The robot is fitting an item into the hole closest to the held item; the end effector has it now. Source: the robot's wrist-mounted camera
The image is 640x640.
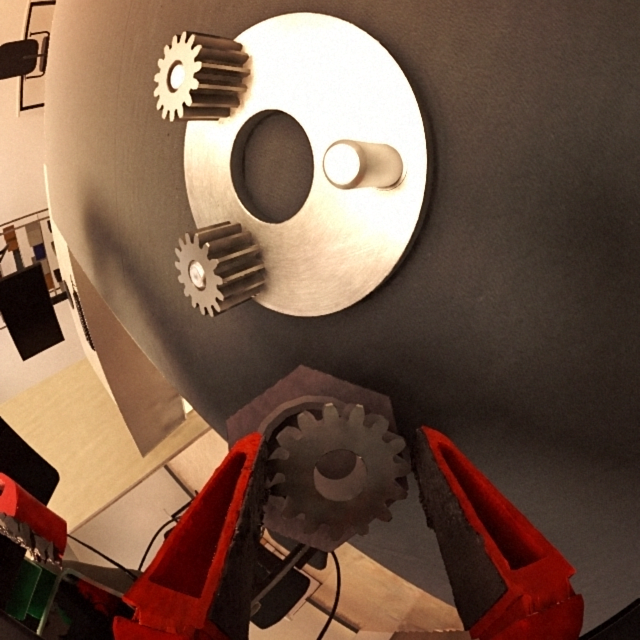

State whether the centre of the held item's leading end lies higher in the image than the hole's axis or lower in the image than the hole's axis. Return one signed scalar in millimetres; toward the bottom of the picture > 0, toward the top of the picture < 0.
1.0

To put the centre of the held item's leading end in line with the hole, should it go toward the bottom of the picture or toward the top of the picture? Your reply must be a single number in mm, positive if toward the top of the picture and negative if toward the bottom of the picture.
1.0

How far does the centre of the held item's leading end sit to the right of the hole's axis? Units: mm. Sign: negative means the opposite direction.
7.5

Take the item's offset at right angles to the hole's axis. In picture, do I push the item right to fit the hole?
No

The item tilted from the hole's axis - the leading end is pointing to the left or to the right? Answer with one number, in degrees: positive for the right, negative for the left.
-1

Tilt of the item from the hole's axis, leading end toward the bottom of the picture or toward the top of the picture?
Up

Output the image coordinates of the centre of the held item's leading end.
[335, 459]

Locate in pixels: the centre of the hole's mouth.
[314, 457]

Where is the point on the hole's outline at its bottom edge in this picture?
[314, 514]

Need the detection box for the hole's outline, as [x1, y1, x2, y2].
[257, 401, 373, 513]

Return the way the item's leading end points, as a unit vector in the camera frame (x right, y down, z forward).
[-0.01, 0.25, 0.97]

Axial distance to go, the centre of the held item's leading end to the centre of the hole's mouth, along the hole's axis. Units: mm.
Can't tell exactly from nearly end-on: about 0 to 11 mm. A side view would help.

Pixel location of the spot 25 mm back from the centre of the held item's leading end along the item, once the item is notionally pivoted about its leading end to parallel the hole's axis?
[338, 456]

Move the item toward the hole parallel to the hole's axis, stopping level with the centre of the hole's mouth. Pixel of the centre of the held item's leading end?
[335, 460]
